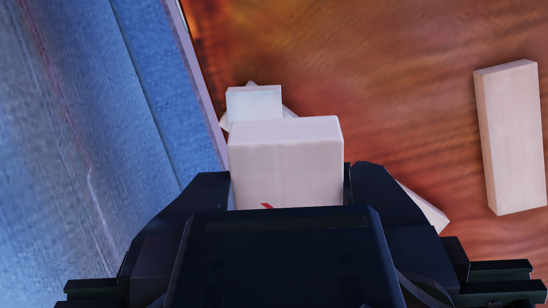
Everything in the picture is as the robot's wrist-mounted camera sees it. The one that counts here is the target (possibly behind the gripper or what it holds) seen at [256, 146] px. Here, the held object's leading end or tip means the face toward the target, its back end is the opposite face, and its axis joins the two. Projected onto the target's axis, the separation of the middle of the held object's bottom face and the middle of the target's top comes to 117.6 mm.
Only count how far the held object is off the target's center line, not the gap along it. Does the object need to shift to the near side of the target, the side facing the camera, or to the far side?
far
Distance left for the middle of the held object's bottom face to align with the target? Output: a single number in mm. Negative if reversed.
14.1
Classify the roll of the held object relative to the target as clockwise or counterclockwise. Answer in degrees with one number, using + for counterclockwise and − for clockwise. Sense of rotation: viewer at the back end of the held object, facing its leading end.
1
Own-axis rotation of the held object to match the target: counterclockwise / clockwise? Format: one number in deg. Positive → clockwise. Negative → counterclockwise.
1
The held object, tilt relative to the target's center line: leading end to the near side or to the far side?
near side
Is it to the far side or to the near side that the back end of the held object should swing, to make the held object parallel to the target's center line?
near side
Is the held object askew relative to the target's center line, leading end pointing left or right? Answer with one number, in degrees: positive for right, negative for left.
-1
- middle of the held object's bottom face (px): (289, 206)
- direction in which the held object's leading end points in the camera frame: [-0.02, -0.51, 0.86]
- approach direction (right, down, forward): [-0.02, -0.33, 0.94]
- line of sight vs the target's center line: 18°
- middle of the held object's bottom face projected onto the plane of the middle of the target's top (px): (284, 113)
